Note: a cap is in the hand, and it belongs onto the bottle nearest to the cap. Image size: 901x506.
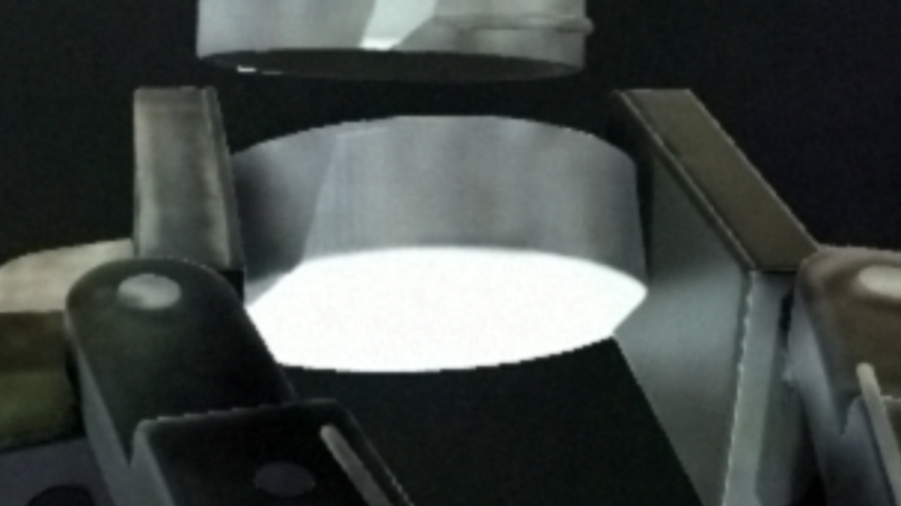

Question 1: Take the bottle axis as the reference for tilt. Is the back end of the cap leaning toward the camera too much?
Yes
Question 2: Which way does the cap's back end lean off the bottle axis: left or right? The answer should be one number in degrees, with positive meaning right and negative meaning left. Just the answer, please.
5
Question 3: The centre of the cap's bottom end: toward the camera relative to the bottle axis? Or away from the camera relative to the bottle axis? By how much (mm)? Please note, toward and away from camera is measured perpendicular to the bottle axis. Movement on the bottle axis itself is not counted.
Unclear from this view: probably between 8 mm toward and 6 mm away. I'd look again from closer, or from another side.
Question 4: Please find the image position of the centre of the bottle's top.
[387, 66]
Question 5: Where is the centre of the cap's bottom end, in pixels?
[410, 194]
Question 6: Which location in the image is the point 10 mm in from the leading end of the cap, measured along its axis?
[419, 303]
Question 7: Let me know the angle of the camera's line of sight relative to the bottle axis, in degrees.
85°
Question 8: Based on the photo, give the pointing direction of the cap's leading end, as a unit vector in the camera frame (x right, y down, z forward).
[0.00, -0.90, 0.44]
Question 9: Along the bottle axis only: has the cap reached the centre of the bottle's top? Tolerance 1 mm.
no
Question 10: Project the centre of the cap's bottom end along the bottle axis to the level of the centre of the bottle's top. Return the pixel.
[412, 66]
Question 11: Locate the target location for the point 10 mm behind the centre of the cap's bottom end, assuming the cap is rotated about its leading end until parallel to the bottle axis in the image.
[408, 307]
